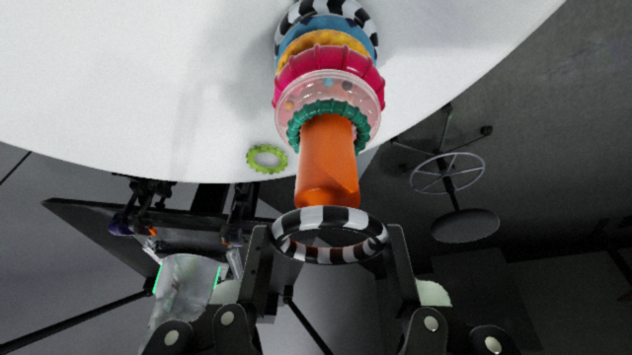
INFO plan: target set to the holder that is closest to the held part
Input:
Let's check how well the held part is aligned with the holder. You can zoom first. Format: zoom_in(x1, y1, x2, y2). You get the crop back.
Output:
zoom_in(220, 100, 400, 280)
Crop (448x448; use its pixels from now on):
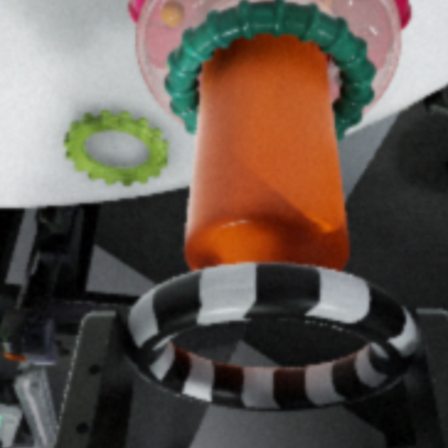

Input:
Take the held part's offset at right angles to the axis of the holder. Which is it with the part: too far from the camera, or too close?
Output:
Too close to the camera, 9 mm.

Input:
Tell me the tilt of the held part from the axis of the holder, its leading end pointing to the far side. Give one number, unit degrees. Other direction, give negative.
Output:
0

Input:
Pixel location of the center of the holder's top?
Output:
(266, 265)

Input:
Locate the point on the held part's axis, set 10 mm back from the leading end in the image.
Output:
(267, 369)

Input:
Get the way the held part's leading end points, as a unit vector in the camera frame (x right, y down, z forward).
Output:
[0.03, -0.81, 0.59]

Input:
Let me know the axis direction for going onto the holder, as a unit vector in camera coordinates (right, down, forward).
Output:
[0.02, -0.81, 0.59]

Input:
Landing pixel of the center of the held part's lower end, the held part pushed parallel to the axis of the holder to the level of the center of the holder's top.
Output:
(266, 245)
